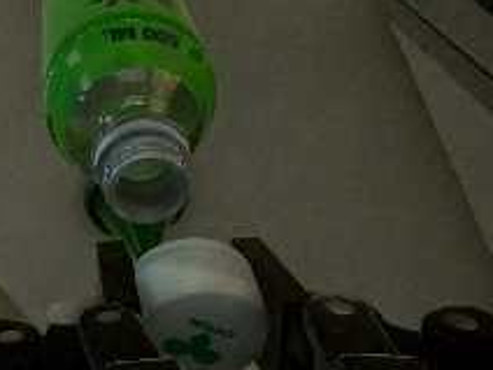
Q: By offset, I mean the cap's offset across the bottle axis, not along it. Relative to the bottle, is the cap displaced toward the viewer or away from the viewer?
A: Toward the viewer
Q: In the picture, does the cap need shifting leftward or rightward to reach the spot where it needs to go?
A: It needs shifting leftward.
